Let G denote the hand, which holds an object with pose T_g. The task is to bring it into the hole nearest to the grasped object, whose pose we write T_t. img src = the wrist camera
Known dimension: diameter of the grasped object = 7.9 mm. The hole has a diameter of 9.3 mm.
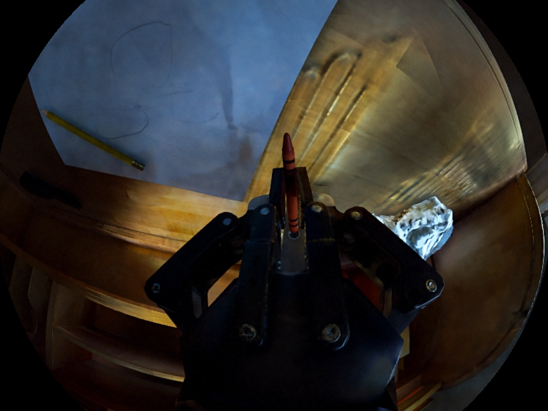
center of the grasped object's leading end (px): [293, 229]
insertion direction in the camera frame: [0.14, 0.53, 0.83]
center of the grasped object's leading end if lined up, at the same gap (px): [293, 229]
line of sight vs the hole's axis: 24°
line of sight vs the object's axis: 41°
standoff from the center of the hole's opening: 9 mm
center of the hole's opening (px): [294, 233]
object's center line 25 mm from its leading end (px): [292, 208]
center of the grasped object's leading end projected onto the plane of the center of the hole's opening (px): [294, 234]
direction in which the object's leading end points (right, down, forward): [0.11, 0.74, 0.66]
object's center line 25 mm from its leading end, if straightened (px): [291, 215]
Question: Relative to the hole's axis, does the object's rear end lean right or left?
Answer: right
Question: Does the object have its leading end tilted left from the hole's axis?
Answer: yes
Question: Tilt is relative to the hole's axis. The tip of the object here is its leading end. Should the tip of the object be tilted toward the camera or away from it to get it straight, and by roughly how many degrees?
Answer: Away from the camera, 15°
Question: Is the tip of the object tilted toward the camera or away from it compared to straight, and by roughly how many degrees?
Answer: Toward the camera, 15°
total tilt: 16°
